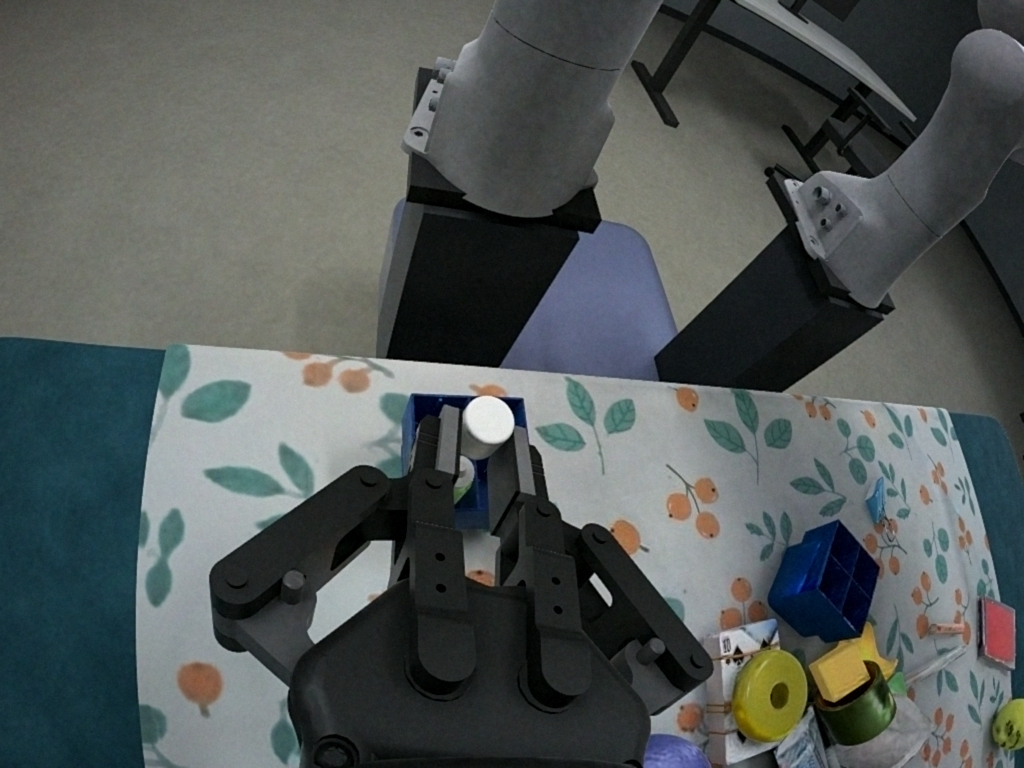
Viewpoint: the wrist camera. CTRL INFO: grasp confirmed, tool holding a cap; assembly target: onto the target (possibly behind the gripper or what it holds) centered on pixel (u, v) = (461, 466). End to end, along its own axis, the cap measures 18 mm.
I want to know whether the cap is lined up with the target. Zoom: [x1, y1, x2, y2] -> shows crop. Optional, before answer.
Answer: [400, 390, 510, 500]
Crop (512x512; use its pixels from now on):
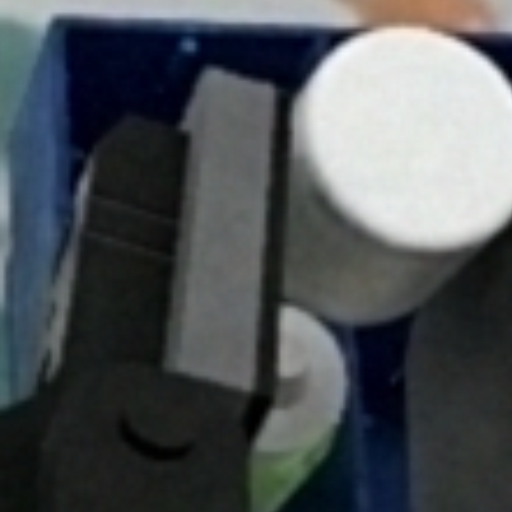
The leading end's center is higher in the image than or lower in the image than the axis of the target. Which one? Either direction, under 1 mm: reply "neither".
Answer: lower
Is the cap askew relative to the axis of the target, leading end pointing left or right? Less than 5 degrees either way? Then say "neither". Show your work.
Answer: Leading end at (347, 218)
10 mm back along its center line: (386, 174)
If it were straight, that would be at (382, 169)
The difference has a component of 5.0 px right
At about 12.79 px/mm, that's 5.0 / 12.79 = 0.4 mm
Its upper end leans asin(0.4 / 10) = 2° that way, so its leading end points left
Answer: neither
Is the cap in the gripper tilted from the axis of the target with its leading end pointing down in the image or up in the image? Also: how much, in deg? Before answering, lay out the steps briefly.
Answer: Leading end at (347, 218)
10 mm back along its center line: (386, 174)
If it were straight, that would be at (382, 169)
The difference has a component of 3.8 px down in the image
At about 12.01 px/mm, that's 3.8 / 12.01 = 0.3 mm
Its upper end leans asin(0.3 / 10) = 2° that way, so its leading end points up in the image
Answer: up, 2 degrees
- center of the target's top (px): (286, 354)
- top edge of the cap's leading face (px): (352, 115)
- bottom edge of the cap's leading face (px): (343, 324)
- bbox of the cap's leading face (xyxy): [239, 115, 453, 324]
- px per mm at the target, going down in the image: 10.1
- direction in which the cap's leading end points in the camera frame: [-0.36, 0.42, 0.83]
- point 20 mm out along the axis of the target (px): (341, 279)
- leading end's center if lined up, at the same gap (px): (394, 208)
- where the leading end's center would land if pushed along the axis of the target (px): (245, 363)
